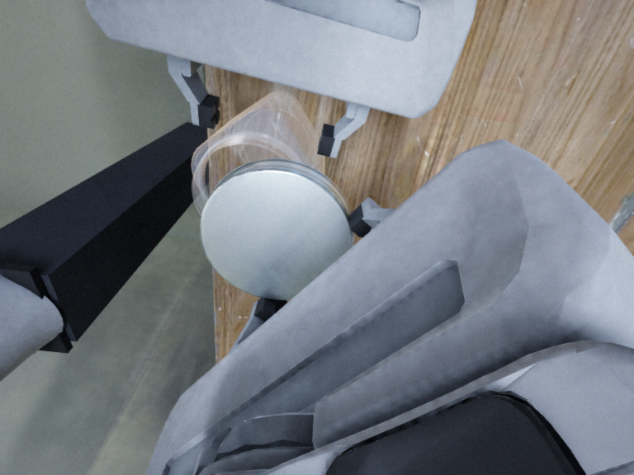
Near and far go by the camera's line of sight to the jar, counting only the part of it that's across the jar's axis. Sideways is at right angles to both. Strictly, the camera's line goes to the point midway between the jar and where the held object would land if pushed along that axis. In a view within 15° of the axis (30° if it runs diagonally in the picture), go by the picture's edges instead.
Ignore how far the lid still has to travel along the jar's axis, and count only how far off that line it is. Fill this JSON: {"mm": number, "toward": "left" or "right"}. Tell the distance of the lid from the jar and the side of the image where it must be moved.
{"mm": 23.8, "toward": "left"}
